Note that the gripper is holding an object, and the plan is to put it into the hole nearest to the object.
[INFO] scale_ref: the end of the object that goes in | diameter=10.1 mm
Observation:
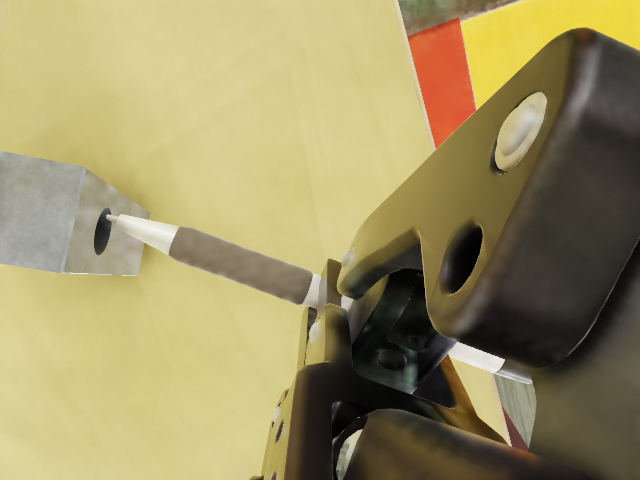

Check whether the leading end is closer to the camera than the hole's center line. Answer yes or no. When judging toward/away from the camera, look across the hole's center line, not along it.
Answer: yes

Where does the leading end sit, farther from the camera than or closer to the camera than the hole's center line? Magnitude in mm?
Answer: 6.9 mm closer

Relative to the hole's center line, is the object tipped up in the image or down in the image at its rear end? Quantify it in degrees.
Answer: 10.4 deg down

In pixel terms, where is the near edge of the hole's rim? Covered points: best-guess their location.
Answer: (95, 230)

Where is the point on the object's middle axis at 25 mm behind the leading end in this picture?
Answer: (197, 249)

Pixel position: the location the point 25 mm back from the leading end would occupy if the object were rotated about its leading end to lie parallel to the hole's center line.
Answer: (202, 233)

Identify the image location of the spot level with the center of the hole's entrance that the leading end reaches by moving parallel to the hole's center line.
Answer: (98, 215)

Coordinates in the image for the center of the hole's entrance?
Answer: (103, 231)

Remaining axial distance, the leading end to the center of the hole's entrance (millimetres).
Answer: 2.3 mm

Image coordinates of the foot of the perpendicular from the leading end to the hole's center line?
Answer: (111, 232)

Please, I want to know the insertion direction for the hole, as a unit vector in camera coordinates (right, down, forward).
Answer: [-0.98, -0.17, -0.14]

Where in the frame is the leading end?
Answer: (106, 216)
